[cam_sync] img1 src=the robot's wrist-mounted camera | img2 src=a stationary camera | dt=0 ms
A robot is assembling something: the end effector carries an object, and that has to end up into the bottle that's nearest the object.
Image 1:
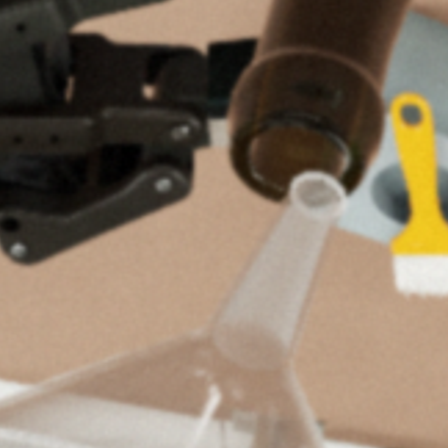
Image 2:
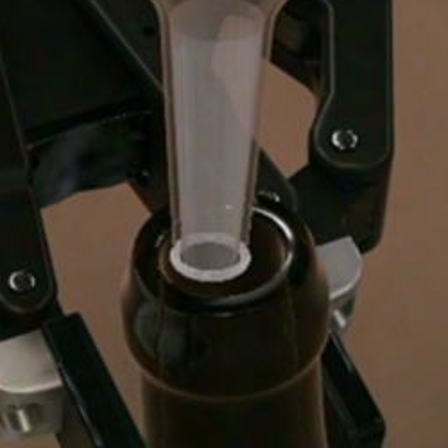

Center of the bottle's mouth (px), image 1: [296, 163]
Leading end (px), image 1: [319, 193]
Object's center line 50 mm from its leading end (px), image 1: [233, 375]
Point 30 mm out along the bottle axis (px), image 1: [268, 279]
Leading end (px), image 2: [210, 261]
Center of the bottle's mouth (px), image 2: [221, 250]
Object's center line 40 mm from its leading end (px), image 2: [216, 34]
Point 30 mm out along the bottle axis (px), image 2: [214, 105]
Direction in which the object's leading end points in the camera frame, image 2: [-0.02, 0.86, 0.51]
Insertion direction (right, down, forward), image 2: [0.04, 0.75, 0.66]
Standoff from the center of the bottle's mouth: 4 mm
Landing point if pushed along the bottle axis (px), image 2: [211, 279]
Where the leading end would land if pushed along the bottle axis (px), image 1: [322, 179]
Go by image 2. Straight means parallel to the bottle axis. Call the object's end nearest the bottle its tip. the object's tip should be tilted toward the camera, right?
no
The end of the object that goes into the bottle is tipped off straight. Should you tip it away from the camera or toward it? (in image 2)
away
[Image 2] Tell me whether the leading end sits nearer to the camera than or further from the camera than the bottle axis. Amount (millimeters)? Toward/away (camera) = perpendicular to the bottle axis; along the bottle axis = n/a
Nearer, 7 mm
